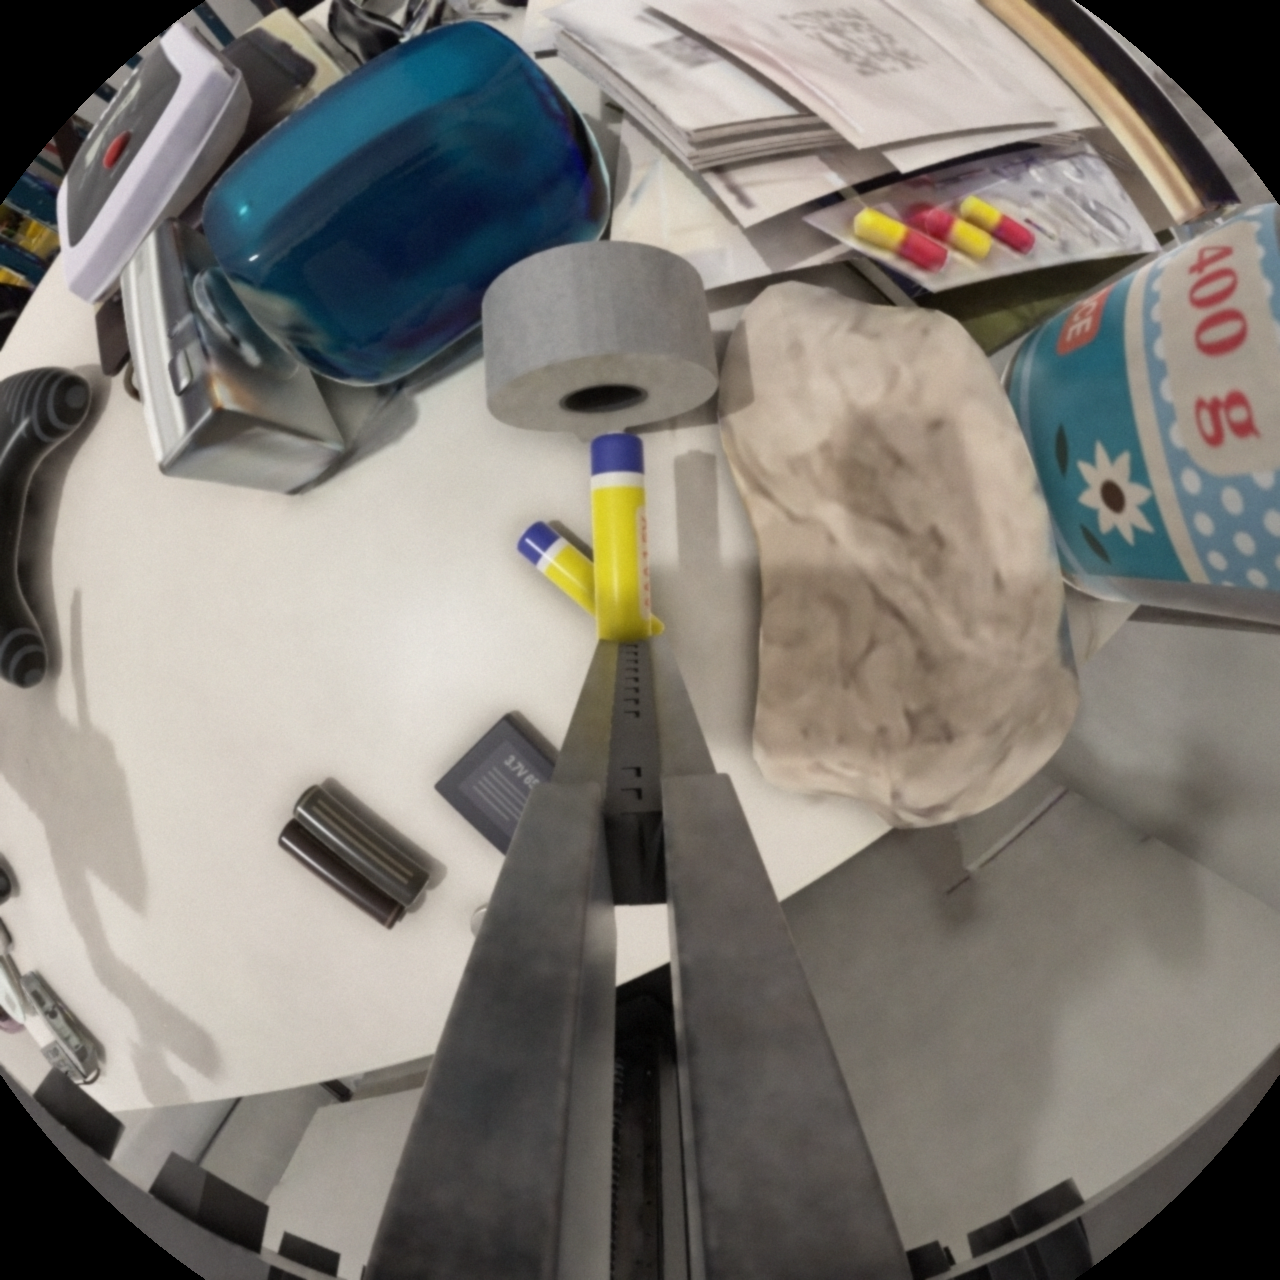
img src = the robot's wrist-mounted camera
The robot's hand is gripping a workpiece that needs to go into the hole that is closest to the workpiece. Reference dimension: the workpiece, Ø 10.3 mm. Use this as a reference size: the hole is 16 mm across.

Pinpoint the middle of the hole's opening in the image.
[603, 399]
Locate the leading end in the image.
[616, 432]
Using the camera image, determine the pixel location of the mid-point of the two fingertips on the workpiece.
[634, 669]
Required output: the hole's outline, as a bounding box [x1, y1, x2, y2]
[564, 385, 642, 411]
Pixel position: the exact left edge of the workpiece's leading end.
[592, 434]
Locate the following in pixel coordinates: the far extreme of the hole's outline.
[605, 411]
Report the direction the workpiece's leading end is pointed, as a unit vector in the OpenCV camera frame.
[-0.04, -0.99, -0.11]
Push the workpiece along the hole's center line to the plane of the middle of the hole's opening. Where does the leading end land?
[611, 390]
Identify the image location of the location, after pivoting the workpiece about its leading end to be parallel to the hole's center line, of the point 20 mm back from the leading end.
[627, 534]
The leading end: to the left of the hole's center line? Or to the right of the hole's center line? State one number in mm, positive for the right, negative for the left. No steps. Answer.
+2
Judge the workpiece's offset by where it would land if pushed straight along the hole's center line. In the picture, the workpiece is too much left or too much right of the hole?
Too much right
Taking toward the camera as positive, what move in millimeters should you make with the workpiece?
-5 mm
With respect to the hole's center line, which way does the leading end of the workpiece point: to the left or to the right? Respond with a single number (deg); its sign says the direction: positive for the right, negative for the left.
+4
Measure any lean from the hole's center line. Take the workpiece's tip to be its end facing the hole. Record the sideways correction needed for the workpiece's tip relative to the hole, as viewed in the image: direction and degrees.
Left, 4°
